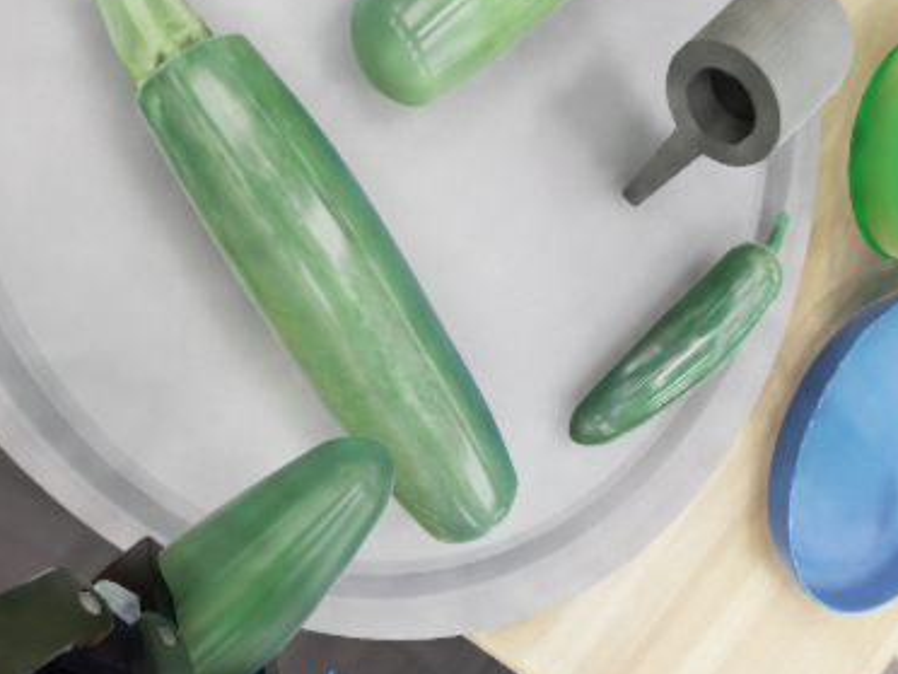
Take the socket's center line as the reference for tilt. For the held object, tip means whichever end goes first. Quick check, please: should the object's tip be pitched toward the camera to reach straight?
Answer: No

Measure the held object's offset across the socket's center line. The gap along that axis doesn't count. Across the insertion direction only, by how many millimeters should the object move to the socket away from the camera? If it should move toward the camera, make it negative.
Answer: +10.0 mm

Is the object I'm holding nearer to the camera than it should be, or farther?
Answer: It's nearer than it should be.

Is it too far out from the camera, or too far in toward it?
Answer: Too far in toward the camera, 10.0 mm.
